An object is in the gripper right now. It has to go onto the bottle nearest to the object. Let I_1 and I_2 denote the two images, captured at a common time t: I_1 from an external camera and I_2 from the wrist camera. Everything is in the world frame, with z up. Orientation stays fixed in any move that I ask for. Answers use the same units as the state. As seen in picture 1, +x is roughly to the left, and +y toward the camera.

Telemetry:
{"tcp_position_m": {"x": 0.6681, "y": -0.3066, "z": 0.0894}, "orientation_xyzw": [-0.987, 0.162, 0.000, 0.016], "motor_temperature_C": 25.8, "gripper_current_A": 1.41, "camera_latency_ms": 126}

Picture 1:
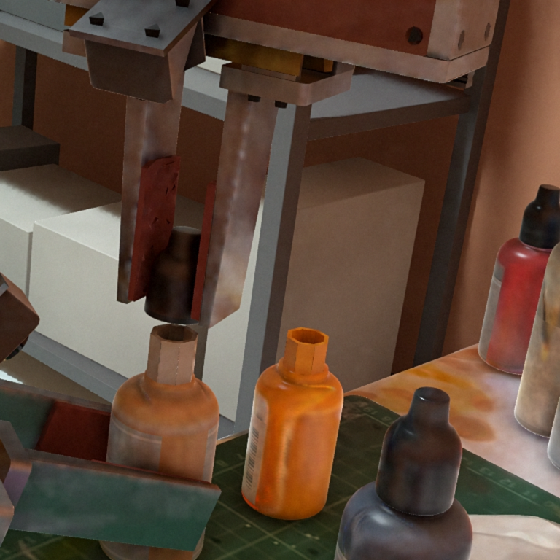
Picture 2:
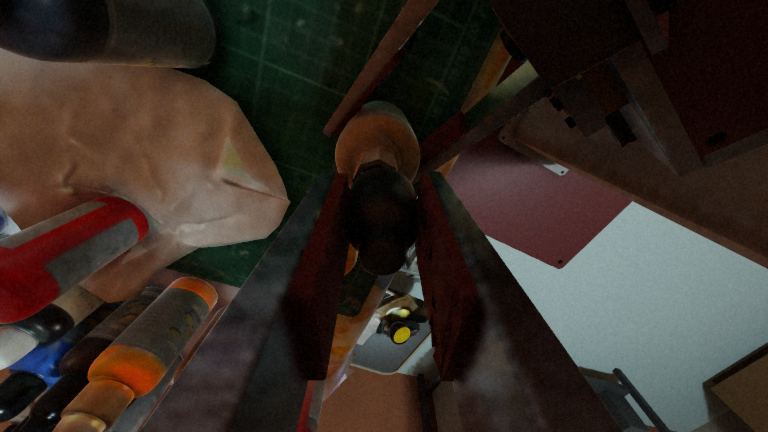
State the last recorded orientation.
[-0.987, 0.162, 0.000, 0.016]
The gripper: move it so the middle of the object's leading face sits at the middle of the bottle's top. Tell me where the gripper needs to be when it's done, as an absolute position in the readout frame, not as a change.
{"x": 0.6673, "y": -0.3036, "z": 0.0845}
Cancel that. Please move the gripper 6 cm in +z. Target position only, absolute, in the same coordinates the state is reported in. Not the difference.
{"x": 0.6681, "y": -0.3066, "z": 0.1494}
